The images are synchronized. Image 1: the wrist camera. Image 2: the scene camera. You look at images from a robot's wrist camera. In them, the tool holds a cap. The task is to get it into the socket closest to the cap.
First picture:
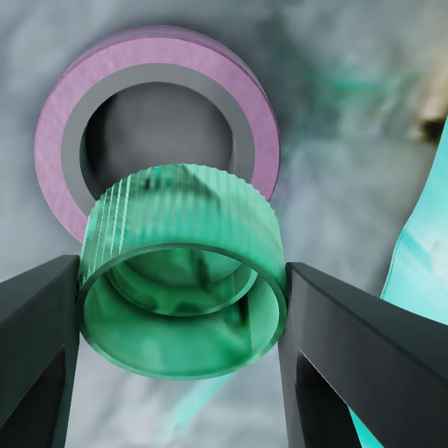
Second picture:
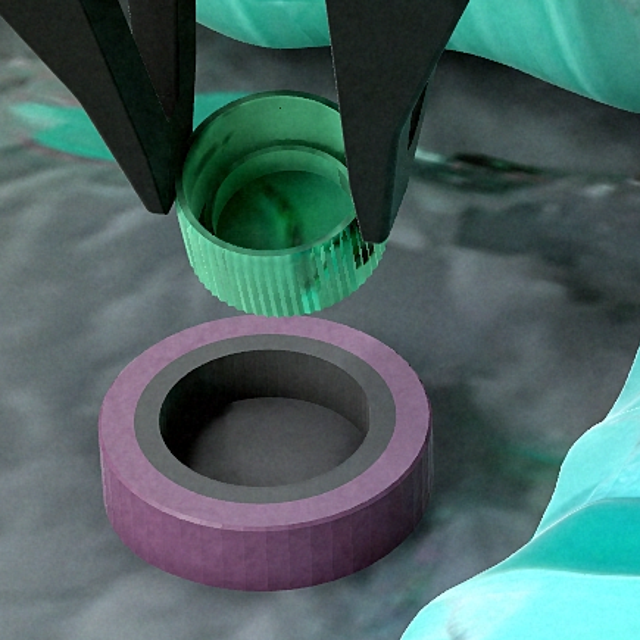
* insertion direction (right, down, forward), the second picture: [0.05, 0.76, 0.65]
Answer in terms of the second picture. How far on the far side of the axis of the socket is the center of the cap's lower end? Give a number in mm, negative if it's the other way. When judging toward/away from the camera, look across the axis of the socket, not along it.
-1
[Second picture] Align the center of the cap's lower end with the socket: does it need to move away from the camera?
yes
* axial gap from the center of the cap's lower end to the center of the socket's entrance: 38 mm
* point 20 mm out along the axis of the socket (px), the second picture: (260, 319)
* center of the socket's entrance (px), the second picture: (264, 416)
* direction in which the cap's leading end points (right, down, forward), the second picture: [0.14, 0.52, 0.84]
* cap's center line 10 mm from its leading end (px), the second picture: (280, 198)
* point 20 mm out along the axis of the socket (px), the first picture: (155, 193)
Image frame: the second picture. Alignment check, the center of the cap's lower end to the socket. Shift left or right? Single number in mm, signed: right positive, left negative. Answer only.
-5
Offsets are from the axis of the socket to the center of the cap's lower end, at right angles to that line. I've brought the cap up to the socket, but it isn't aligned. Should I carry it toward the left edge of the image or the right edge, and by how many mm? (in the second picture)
The left edge, 5 mm
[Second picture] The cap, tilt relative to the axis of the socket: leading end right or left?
right
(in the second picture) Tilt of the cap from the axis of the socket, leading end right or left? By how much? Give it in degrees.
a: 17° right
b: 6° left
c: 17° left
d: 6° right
d
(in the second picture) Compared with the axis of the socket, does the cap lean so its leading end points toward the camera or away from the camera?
away
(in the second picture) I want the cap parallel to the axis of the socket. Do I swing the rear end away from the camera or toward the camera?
away
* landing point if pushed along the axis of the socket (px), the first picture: (181, 158)
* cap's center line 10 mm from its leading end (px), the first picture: (182, 280)
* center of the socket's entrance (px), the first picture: (158, 158)
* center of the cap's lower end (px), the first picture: (182, 234)
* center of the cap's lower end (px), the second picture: (288, 235)
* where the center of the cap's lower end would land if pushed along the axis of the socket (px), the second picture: (295, 420)
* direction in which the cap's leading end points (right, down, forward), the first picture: [0.00, -0.58, 0.82]
